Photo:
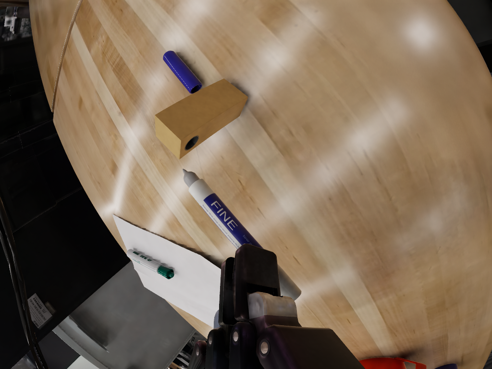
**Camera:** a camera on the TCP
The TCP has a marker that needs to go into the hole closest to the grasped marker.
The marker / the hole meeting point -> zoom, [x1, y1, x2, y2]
[140, 120, 250, 230]
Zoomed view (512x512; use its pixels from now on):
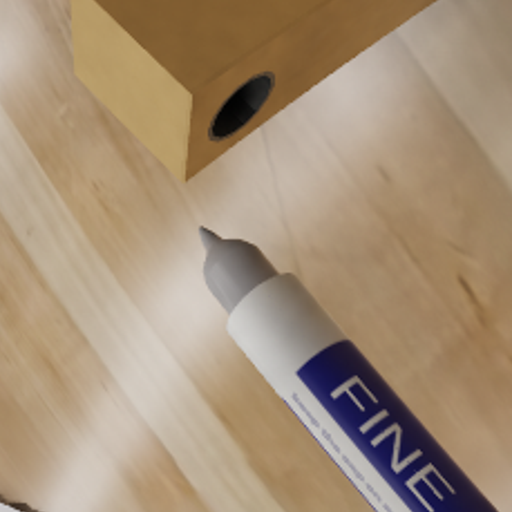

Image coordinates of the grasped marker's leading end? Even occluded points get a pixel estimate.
[200, 227]

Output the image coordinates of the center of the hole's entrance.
[241, 106]

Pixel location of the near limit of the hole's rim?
[232, 94]

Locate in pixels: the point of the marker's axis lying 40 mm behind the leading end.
[382, 448]

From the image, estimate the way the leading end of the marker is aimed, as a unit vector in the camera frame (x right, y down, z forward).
[-0.66, -0.71, 0.25]

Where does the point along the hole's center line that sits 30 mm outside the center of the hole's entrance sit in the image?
[403, 259]

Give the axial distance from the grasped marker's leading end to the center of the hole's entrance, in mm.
5.3 mm

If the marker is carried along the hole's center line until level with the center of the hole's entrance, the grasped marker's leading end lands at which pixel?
[174, 202]

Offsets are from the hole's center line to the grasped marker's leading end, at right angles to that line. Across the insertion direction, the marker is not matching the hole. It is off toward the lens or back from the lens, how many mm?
Back from the lens, 6.8 mm.

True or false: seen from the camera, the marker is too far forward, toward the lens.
False

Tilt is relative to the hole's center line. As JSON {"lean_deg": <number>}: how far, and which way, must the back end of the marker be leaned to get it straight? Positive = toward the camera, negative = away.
{"lean_deg": -10.9}

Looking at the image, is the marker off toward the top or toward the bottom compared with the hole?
It's off toward the bottom of the image.

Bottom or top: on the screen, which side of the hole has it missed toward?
bottom

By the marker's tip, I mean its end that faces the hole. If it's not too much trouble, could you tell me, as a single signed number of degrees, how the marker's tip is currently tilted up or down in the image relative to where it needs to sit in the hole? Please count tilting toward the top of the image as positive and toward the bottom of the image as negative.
+5.1°

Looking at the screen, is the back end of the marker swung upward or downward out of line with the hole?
downward

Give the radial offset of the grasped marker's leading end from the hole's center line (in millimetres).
17.0 mm
